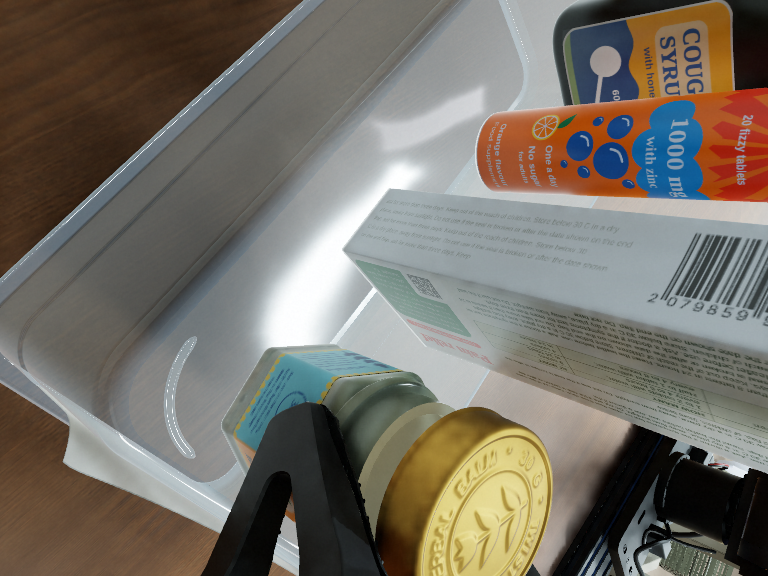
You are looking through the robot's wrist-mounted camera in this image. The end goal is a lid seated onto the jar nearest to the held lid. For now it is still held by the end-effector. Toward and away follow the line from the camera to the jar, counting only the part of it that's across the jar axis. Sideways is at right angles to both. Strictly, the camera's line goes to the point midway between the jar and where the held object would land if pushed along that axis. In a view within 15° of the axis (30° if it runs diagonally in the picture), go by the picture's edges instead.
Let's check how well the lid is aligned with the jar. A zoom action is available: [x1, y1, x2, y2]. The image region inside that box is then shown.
[310, 296, 590, 576]
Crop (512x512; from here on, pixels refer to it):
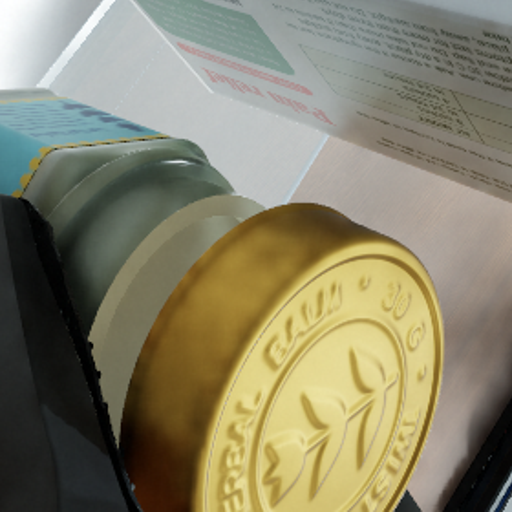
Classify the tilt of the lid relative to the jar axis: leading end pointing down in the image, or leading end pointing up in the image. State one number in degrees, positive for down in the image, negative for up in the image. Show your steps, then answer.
Leading end at (261, 379)
10 mm back along its center line: (331, 423)
If it were straight, that would be at (335, 421)
The difference has a component of 2.7 px down in the image
At about 10.19 px/mm, that's 2.7 / 10.19 = 0.3 mm
Its tail end leans asin(0.3 / 10) = 2° that way, so its leading end points up in the image
Answer: -2
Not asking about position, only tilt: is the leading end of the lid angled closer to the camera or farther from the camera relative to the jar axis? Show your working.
Leading end at (261, 379)
10 mm back along its center line: (331, 423)
If it were straight, that would be at (335, 421)
The difference has a component of 2.5 px closer to the camera
At about 5.03 px/mm, that's 2.5 / 5.03 = 0.5 mm
Its tail end leans asin(0.5 / 10) = 3° that way, so its leading end points farther from the camera
Answer: farther
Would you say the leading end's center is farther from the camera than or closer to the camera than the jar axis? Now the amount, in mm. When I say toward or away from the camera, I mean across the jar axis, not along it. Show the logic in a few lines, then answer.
Leading end at (261, 379), jar at (196, 342)
Gap along the axis ≈ 9.8 mm
Pushed straight on, it lands at (197, 343)
Its miss has a component of 0.7 px farther from the camera
Scale that way ≈ 5.26 px/mm
Offset = 0.7 / 5.26 = 0.1 mm
Answer: 0.1 mm farther
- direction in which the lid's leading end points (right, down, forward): [-0.63, -0.15, 0.76]
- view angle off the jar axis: 53 degrees
